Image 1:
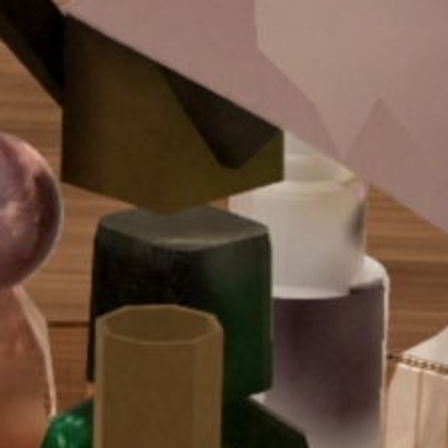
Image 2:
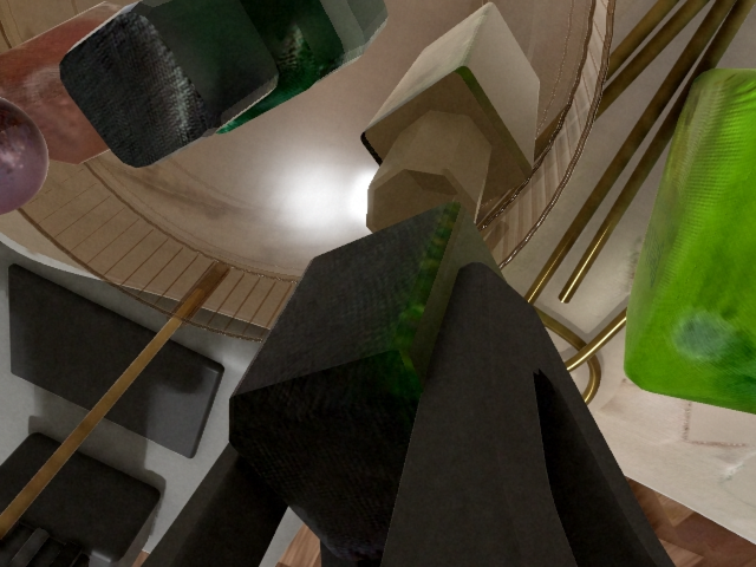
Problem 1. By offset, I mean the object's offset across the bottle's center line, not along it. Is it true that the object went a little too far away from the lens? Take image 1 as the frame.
No
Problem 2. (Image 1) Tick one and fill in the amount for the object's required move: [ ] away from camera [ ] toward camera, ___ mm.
Away from camera, 6.8 mm
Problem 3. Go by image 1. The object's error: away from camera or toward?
Toward the camera.
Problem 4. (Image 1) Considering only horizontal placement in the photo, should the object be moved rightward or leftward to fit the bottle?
It should be moved leftward.
